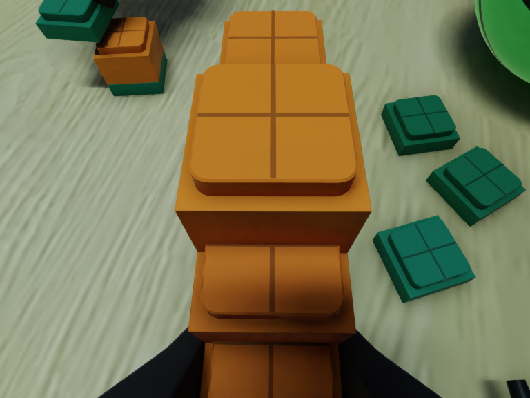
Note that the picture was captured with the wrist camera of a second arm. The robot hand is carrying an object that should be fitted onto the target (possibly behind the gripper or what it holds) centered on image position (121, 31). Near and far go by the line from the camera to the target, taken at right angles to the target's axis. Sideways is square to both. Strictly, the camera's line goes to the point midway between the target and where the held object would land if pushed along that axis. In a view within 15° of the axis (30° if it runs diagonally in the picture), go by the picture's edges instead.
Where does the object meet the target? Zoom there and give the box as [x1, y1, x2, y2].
[0, 0, 190, 190]
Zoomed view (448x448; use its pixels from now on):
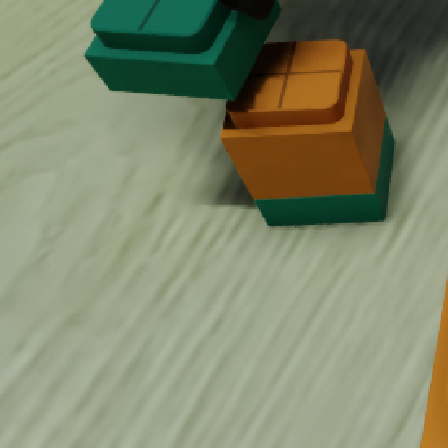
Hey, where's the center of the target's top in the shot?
[287, 73]
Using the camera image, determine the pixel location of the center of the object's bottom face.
[198, 49]
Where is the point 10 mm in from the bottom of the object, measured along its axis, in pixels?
[174, 9]
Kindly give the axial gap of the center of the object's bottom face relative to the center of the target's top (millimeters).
5.1
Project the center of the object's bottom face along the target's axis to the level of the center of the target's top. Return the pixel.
[208, 69]
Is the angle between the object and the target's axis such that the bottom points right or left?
right
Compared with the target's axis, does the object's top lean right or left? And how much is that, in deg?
4° left
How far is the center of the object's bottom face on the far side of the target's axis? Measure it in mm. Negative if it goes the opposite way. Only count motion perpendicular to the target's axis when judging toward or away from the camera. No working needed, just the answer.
+11.1
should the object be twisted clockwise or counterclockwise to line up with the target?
counterclockwise
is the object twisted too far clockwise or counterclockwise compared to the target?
clockwise
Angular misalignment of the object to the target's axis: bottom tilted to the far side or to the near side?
far side
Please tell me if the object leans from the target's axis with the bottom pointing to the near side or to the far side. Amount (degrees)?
3° to the far side
